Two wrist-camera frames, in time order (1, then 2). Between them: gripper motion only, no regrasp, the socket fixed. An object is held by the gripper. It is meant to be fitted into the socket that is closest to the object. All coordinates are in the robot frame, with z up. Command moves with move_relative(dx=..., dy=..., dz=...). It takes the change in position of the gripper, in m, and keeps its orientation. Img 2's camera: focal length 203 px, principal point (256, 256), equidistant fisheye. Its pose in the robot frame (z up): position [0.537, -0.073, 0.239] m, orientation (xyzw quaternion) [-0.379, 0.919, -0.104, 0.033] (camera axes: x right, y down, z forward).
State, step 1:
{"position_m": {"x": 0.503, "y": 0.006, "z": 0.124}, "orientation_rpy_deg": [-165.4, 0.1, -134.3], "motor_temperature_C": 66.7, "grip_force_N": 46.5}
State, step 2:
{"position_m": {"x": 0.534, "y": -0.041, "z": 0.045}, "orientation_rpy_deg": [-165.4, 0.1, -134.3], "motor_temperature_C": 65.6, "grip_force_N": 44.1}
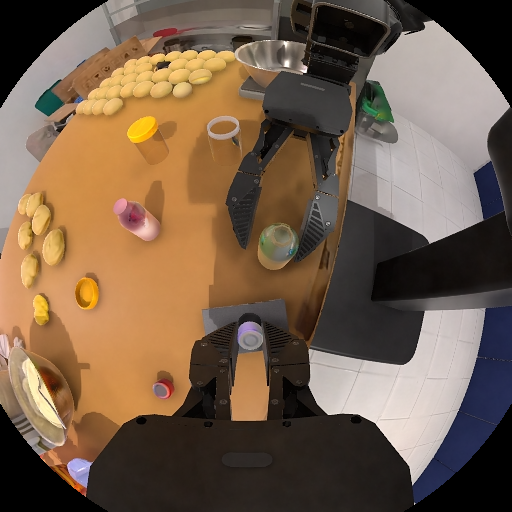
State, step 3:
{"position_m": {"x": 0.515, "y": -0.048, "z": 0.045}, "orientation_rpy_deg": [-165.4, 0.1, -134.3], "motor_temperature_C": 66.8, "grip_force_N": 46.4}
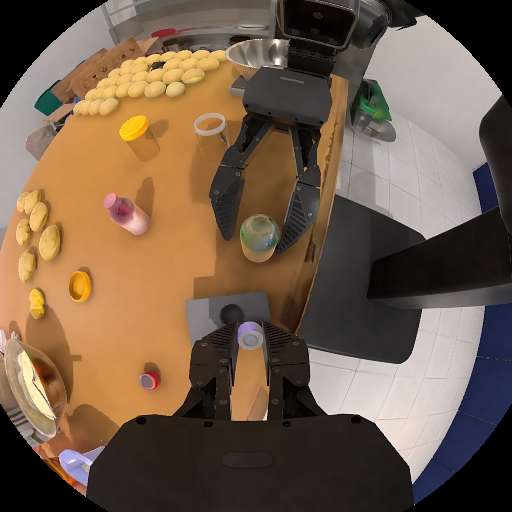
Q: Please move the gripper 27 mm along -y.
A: move_relative(dx=0.000, dy=-0.027, dz=0.000)
